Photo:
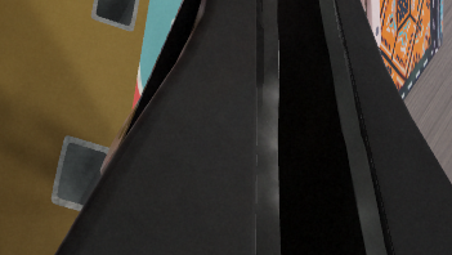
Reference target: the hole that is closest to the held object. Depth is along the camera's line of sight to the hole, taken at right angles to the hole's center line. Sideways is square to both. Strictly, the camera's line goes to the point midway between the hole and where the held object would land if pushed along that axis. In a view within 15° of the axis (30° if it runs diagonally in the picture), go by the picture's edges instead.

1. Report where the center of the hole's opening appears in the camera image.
(82, 174)

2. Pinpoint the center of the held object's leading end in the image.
(122, 167)

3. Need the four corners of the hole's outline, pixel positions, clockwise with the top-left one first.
(67, 141), (108, 153), (98, 209), (55, 197)

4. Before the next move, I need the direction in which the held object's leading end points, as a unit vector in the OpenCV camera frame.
[-0.39, 0.68, 0.62]

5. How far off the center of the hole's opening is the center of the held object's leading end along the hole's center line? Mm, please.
6.1 mm

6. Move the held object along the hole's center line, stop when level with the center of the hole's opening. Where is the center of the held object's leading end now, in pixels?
(112, 184)

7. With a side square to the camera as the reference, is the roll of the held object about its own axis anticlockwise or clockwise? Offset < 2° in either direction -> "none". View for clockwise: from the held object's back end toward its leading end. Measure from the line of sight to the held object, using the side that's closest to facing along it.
anticlockwise

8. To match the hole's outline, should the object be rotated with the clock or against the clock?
against

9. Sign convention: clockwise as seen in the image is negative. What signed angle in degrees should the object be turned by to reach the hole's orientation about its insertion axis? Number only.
12
